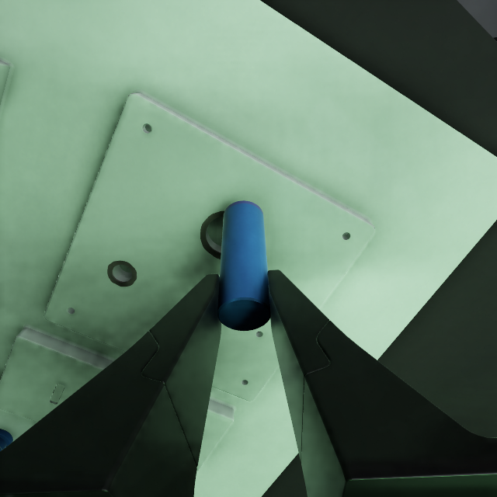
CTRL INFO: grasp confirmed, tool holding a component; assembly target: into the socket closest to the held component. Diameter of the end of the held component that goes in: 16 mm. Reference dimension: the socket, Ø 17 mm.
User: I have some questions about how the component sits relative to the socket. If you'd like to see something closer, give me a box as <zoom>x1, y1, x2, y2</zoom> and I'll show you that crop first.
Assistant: <zoom>120, 120, 380, 380</zoom>
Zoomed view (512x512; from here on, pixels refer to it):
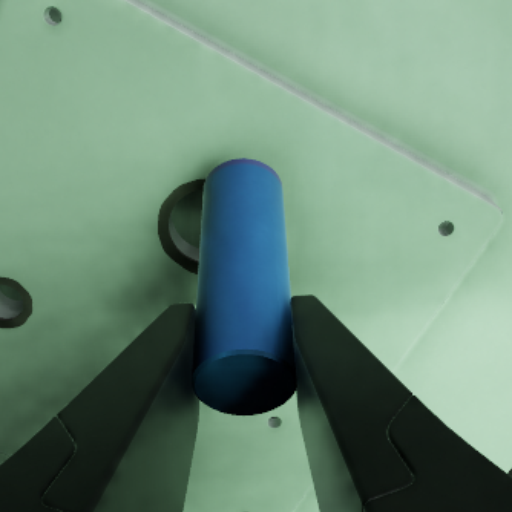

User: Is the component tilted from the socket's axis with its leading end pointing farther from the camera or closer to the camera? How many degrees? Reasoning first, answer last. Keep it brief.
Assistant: If it were straight, the component would be seen about 18° from end-on
It's seen about 37° from end-on
Its rear end leans 37 - 18 = 19° farther from the camera, so its leading end points closer to the camera
So: 19° closer

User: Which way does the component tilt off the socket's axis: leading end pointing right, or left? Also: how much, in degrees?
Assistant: 1° left

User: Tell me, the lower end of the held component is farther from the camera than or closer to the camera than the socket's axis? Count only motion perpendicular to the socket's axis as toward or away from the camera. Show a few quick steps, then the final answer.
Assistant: Leading end at [243, 189], socket at [208, 227]
Gap along the axis ≈ 3.8 mm
Pushed straight in, it lands at [243, 184]
Its miss has a component of 45.2 px closer to the camera
Scale that way ≈ 4.51 px/mm
Offset = 45.2 / 4.51 = 10.0 mm
So: closer
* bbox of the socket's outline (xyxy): [168, 188, 249, 264]
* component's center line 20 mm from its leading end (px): [243, 256]
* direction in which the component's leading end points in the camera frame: [-0.02, -0.67, 0.74]
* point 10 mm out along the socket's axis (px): [206, 245]
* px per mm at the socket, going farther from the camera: 4.4
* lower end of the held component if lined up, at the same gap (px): [208, 233]
